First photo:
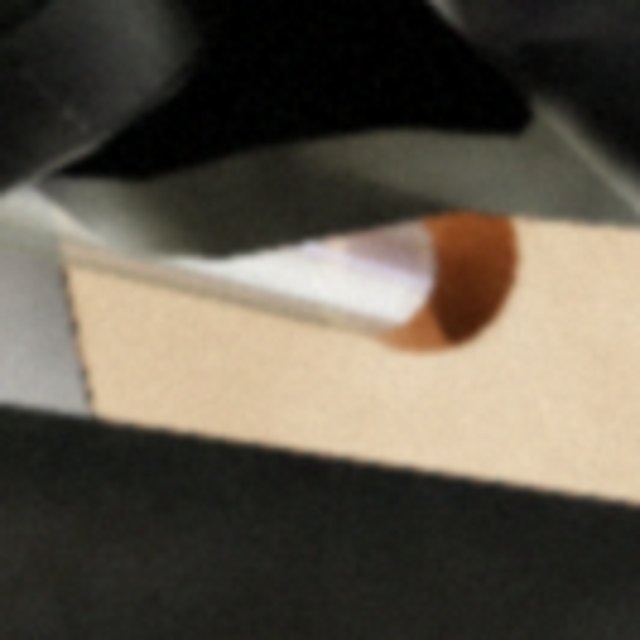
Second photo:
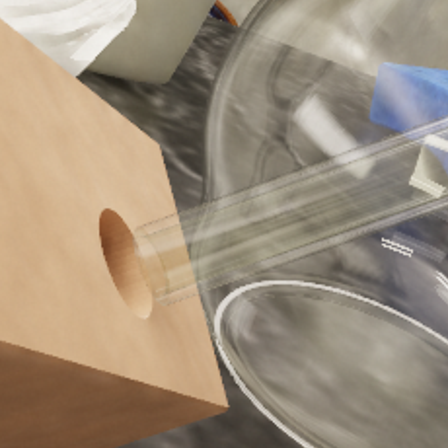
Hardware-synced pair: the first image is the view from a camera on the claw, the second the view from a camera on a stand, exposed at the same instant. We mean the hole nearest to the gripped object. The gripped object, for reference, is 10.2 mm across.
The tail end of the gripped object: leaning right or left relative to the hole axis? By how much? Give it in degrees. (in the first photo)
0°
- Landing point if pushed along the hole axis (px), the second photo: (138, 271)

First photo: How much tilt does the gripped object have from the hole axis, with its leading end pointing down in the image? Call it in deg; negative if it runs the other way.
0

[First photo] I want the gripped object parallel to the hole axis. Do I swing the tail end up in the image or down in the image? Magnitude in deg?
0°
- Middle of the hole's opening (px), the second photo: (126, 263)
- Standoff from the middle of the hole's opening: 2 mm
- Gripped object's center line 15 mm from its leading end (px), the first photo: (311, 247)
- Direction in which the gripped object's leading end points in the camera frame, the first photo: [0.37, 0.09, 0.93]
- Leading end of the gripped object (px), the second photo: (150, 266)
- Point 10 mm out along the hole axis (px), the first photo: (387, 246)
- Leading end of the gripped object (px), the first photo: (366, 264)

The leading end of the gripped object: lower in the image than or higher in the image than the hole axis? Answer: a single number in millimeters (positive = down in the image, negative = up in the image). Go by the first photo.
1

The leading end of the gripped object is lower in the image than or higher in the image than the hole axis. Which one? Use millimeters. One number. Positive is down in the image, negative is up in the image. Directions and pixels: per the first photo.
1
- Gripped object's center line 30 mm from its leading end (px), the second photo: (381, 185)
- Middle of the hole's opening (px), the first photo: (422, 256)
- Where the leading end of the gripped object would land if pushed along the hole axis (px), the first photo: (372, 265)

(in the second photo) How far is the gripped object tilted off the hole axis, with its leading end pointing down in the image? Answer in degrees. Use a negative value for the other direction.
0
